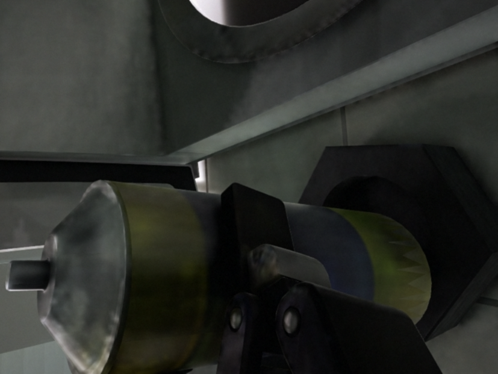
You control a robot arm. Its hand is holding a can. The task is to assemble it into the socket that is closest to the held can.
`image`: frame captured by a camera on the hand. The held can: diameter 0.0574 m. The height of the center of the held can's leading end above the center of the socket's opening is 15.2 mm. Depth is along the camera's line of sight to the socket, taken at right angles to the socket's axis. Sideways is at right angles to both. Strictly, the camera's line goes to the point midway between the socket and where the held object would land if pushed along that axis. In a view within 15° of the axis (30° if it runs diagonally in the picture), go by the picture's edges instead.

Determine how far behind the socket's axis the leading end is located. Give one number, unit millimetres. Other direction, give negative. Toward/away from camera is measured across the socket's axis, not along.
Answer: -3.5
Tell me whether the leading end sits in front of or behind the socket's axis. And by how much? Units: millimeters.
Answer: in front, 3.5 mm
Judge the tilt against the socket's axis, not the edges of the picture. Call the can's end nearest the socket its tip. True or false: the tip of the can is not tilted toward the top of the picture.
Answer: True
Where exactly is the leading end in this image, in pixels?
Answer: (370, 271)
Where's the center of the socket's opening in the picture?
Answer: (368, 232)
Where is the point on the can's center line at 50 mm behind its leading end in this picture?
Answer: (300, 271)
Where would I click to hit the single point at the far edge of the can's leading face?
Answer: (323, 278)
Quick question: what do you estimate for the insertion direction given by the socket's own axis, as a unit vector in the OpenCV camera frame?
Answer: [0.82, 0.05, 0.57]
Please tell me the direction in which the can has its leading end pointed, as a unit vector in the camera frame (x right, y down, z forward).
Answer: [0.84, 0.17, 0.51]
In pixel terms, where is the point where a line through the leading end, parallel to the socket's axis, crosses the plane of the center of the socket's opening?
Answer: (386, 267)
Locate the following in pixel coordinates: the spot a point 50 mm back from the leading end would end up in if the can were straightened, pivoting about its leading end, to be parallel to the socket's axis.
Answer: (304, 287)
